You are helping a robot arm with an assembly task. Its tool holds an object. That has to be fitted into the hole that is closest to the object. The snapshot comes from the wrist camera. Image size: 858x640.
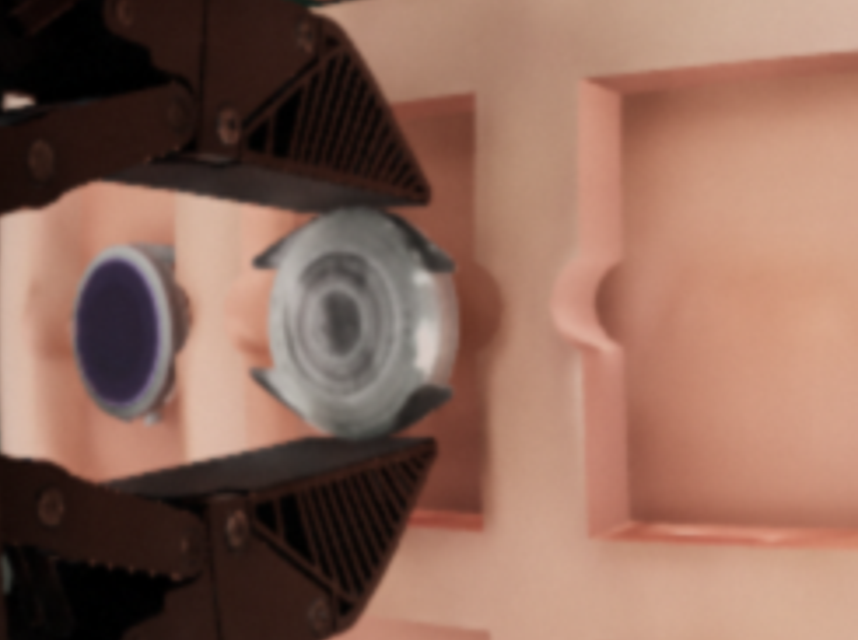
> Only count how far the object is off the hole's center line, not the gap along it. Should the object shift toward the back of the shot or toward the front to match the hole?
Toward the back
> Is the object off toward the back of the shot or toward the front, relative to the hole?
Toward the front
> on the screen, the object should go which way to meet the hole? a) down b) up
b
